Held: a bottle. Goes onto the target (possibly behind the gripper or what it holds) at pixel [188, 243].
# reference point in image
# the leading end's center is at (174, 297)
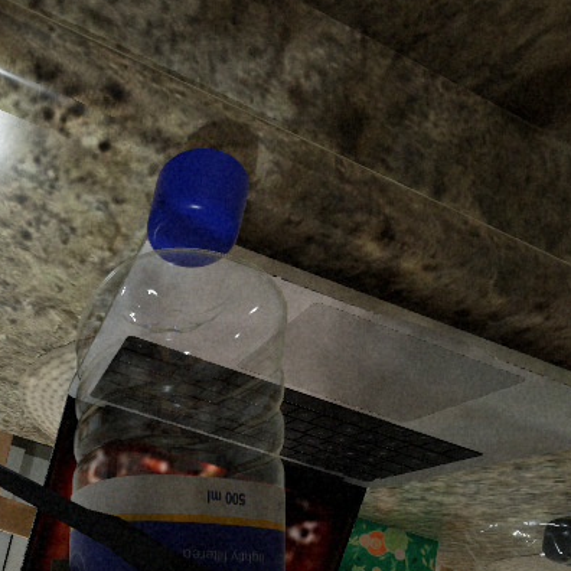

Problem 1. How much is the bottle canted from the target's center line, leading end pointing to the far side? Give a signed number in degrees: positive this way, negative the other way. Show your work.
If it were straight, the bottle would be seen about 56° from end-on
It's seen about 59° from end-on
Its back end leans 59 - 56 = 3° to the far side, so its leading end points to the near side
Answer: -3
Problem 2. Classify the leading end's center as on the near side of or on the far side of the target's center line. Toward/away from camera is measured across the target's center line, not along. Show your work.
Leading end at (174, 297), target at (188, 243)
Gap along the axis ≈ 22.2 mm
Pushed straight on, it lands at (189, 236)
Its miss has a component of 6.7 px to the near side
Scale that way ≈ 2.23 px/mm
Offset = 6.7 / 2.23 = 3.0 mm
Answer: near side
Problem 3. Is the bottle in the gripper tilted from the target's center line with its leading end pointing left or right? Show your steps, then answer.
Leading end at (174, 297)
50 mm back along its center line: (171, 447)
If it were straight, that would be at (140, 442)
The difference has a component of 32.1 px right
At about 3.16 px/mm, that's 32.1 / 3.16 = 10.2 mm
Its back end leans asin(10.2 / 50) = 12° that way, so its leading end points left
Answer: left
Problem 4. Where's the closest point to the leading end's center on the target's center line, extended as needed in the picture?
(174, 303)
